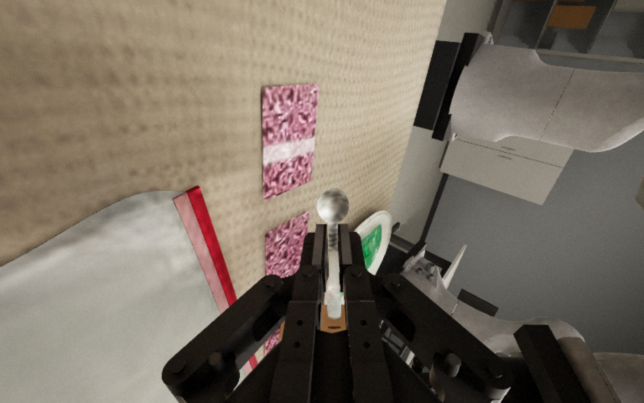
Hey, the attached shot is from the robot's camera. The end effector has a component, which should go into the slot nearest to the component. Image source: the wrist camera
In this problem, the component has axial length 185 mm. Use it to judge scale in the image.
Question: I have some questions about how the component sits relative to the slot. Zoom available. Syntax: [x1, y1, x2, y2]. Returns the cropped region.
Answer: [300, 260, 400, 360]
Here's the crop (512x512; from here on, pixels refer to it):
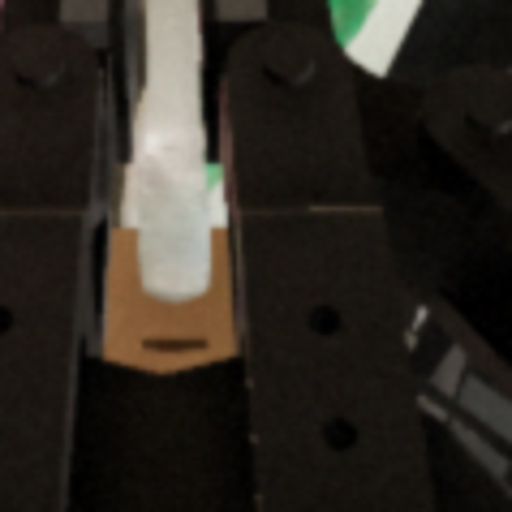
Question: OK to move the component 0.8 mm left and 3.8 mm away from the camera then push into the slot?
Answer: Not yet. Swing the component's back end 7 degrees away from the camera, pivoting on its leading end. Then make that move, and slide it straight in.
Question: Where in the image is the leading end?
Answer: (175, 298)
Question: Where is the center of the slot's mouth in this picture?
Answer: (174, 345)
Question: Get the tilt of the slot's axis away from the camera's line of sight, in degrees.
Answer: 25
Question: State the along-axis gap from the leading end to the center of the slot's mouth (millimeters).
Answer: 27.8
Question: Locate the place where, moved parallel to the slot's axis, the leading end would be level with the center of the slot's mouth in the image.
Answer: (179, 363)
